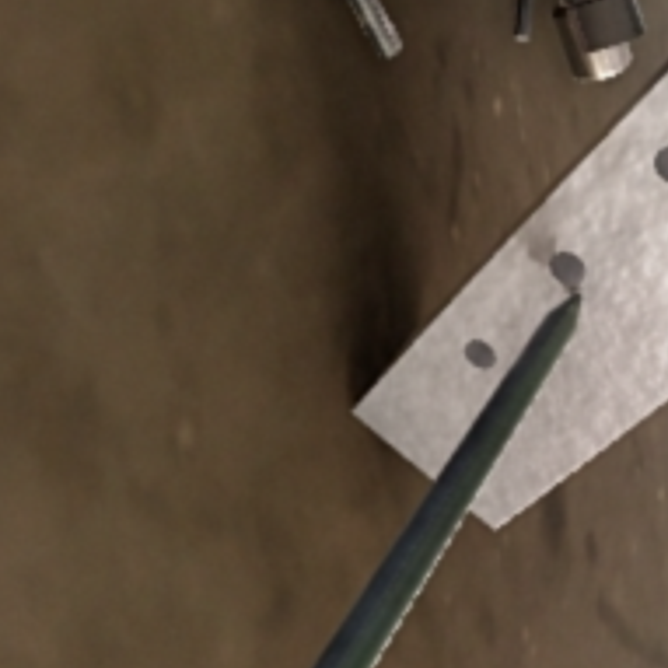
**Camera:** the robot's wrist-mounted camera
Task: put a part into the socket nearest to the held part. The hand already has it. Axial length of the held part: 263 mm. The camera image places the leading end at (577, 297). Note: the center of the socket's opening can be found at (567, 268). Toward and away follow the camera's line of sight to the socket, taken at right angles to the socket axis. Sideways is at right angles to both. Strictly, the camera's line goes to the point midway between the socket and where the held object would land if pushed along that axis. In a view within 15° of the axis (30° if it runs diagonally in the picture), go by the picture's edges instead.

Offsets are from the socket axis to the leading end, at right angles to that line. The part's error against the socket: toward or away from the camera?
Away
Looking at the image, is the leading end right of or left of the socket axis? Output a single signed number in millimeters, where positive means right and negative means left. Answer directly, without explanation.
4.0
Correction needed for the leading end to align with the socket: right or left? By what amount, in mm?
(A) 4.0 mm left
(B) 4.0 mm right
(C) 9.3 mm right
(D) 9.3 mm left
A
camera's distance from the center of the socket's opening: 17.0 cm
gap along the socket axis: 0.3 mm
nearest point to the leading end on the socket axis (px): (566, 269)
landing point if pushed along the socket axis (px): (577, 296)
